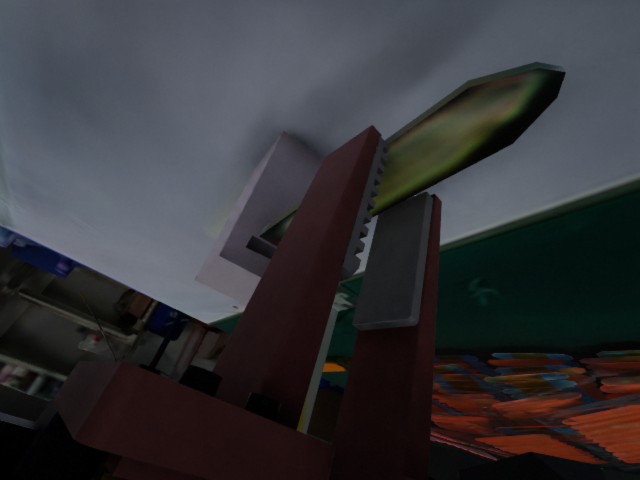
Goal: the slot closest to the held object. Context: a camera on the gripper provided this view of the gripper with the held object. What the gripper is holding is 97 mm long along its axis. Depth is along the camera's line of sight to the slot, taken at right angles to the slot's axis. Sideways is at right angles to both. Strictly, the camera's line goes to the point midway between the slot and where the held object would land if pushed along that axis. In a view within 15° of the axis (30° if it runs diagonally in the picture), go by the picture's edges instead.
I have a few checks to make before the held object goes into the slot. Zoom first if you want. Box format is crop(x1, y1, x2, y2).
crop(190, 120, 390, 320)
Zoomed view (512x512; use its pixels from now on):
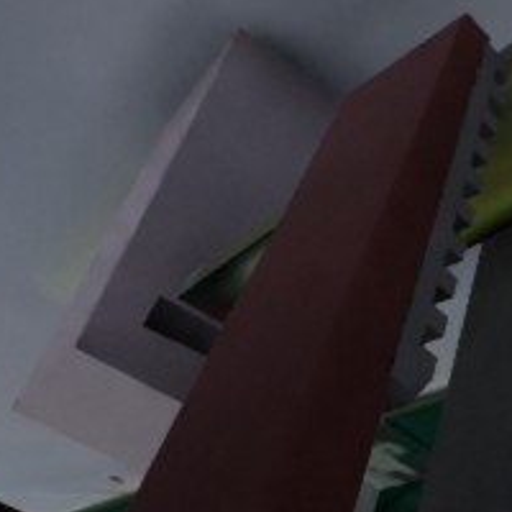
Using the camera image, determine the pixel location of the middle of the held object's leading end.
[227, 318]
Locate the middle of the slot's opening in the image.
[204, 340]
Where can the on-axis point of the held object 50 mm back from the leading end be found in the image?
[490, 154]
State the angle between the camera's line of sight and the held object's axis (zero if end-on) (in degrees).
45 degrees
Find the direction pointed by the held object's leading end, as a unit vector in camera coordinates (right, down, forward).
[-0.68, 0.39, 0.62]
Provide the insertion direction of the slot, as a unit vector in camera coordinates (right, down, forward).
[-0.54, 0.34, 0.77]
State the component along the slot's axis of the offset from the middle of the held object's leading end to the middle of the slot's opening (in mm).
9 mm
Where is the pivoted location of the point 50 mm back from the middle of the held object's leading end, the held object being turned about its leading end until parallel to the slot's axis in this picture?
[435, 163]
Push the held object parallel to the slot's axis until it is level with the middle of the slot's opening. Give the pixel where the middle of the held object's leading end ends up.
[204, 336]
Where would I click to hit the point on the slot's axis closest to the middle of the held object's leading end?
[228, 323]
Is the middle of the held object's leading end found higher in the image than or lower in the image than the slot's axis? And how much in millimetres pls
higher, 1 mm
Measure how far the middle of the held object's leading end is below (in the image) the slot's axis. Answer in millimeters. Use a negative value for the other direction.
-1
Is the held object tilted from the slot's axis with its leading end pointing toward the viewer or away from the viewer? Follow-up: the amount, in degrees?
toward, 12 degrees
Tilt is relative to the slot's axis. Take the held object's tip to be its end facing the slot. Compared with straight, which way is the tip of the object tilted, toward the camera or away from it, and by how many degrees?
Toward the camera, 12°
